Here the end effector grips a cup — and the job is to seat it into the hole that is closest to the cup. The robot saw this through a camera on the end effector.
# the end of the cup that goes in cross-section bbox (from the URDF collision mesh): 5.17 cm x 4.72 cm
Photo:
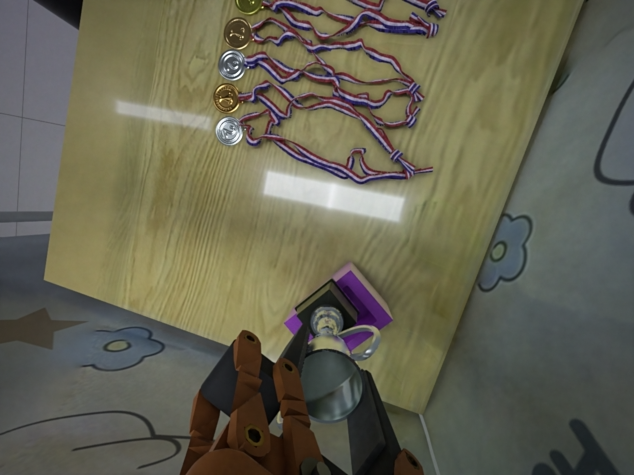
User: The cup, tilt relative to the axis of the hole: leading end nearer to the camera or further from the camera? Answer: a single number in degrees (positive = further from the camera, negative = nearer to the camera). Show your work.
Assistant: If it were straight, the cup would be seen about 22° from end-on
It's seen about 17° from end-on
Its back end leans 22 - 17 = 5° nearer to the camera, so its leading end points further from the camera
Final answer: +5

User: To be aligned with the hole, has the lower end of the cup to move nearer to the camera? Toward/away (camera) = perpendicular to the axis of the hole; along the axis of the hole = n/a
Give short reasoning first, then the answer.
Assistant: Leading end at (327, 308), hole at (342, 317)
Gap along the axis ≈ 16.7 mm
Pushed straight in, it lands at (328, 303)
Its miss has a component of 11.8 px nearer to the camera
Scale that way ≈ 0.84 px/mm
Offset = 11.8 / 0.84 = 14.0 mm
Final answer: no

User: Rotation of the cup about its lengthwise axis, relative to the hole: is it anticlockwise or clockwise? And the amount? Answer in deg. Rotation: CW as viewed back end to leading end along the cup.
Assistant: clockwise, 1 degree

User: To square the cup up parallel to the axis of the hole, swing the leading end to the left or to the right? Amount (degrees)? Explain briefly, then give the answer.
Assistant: Leading end at (327, 308)
50 mm back along its center line: (326, 325)
If it were straight, that would be at (322, 329)
The difference has a component of 3.4 px to the right
At about 1.13 px/mm, that's 3.4 / 1.13 = 3.0 mm
Its back end leans asin(3.0 / 50) = 3° that way, so its leading end points to the left
Final answer: right, 3 degrees

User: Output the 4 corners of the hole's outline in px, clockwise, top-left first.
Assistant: (309, 314), (347, 284), (377, 320), (338, 349)

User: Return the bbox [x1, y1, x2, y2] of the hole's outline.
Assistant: [309, 284, 377, 349]

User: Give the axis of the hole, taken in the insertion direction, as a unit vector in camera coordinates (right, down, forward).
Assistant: [0.13, -0.10, 0.99]
